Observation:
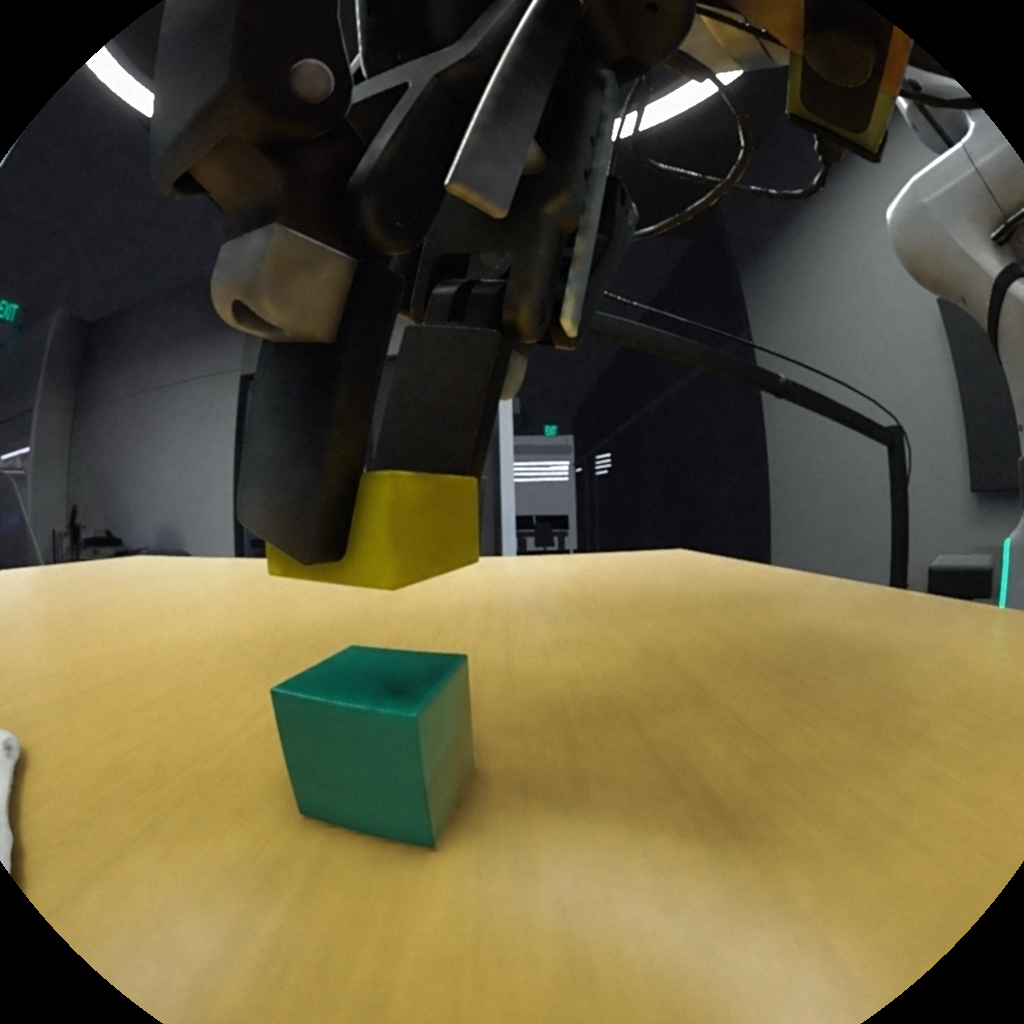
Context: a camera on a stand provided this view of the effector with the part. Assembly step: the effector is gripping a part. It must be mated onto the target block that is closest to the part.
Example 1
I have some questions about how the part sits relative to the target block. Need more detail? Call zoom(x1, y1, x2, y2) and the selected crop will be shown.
zoom(190, 410, 640, 860)
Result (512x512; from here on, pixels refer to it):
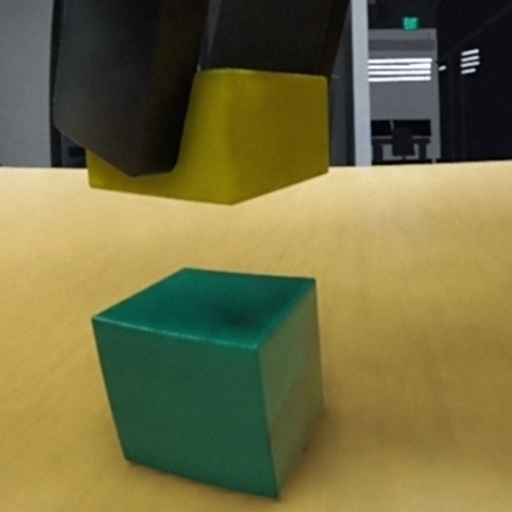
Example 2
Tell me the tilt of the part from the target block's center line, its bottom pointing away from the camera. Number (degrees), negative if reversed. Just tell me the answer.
2
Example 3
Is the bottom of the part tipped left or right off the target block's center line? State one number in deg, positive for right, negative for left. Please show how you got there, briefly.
Bottom at (211, 182)
10 mm back along its center line: (208, 112)
If it were straight, that would be at (209, 112)
The difference has a component of 0.5 px left
At about 6.91 px/mm, that's 0.5 / 6.91 = 0.1 mm
Its top leans asin(0.1 / 10) = 1° that way, so its bottom points right
=> 1
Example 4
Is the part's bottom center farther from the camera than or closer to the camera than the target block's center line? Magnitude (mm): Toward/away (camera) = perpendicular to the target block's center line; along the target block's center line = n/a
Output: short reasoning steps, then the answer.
Bottom at (211, 182), target block at (211, 297)
Gap along the axis ≈ 19.2 mm
Pushed straight on, it lands at (221, 308)
Its miss has a component of 11.2 px closer to the camera
Scale that way ≈ 2.24 px/mm
Offset = 11.2 / 2.24 = 5.0 mm
=> Closer, 5.0 mm
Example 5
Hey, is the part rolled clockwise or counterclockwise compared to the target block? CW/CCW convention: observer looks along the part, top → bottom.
Clockwise
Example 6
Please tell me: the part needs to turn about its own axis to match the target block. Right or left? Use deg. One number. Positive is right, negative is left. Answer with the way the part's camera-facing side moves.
11
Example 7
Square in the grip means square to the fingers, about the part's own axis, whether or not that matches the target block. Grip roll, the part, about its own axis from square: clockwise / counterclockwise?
Counterclockwise
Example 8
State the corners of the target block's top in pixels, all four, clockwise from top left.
(87, 316), (183, 265), (318, 276), (257, 347)
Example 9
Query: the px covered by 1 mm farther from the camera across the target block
2.1
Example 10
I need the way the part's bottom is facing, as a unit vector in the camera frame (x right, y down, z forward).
[0.02, 1.00, 0.03]
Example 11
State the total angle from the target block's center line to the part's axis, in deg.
2 deg
